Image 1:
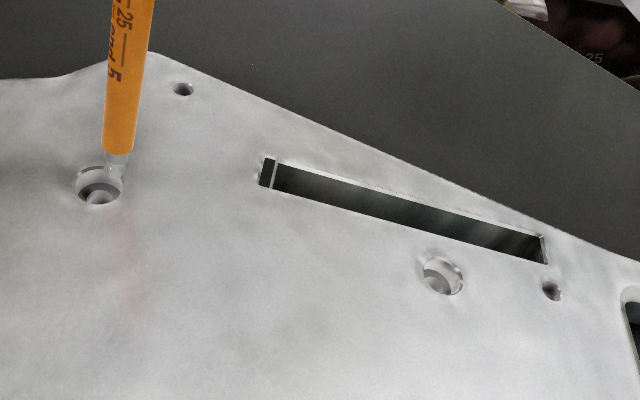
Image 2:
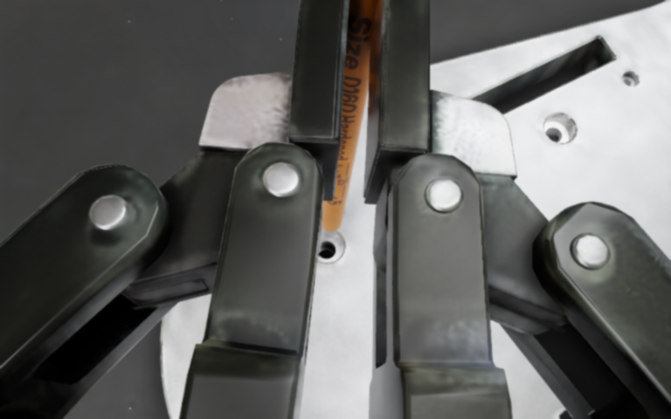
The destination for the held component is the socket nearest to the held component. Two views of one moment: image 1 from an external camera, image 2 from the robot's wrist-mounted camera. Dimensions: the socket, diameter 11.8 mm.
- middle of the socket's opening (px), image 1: (99, 184)
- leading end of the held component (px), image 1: (114, 174)
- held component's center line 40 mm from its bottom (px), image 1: (127, 52)
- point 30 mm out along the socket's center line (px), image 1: (94, 102)
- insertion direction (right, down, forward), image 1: [-0.28, 0.59, 0.75]
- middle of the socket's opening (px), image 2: (327, 245)
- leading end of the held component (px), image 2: (329, 232)
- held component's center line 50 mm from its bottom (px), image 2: (337, 169)
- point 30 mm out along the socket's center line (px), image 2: (329, 222)
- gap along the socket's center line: 1 mm
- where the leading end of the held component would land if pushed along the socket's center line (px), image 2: (329, 233)
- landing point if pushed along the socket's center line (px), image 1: (114, 177)

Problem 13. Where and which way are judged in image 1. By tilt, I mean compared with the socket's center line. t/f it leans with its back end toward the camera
false

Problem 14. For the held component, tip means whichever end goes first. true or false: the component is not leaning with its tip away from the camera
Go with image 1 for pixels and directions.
true

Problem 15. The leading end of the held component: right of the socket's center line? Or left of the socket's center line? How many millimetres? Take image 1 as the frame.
right, 4 mm

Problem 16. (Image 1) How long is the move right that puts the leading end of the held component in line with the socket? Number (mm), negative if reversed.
-4

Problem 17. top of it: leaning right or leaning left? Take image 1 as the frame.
right

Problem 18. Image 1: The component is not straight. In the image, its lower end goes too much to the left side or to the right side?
left

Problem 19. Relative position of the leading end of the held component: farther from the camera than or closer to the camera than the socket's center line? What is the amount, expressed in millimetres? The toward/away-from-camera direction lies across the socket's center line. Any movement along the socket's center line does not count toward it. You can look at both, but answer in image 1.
farther, 2 mm

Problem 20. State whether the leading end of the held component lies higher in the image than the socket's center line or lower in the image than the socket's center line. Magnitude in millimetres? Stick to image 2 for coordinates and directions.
higher, 4 mm

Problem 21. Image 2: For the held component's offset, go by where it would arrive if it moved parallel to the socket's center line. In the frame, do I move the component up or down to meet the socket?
down

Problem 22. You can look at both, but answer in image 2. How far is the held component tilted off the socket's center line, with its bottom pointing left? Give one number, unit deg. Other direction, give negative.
1

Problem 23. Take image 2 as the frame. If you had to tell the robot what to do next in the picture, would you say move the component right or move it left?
I'd say move it left.
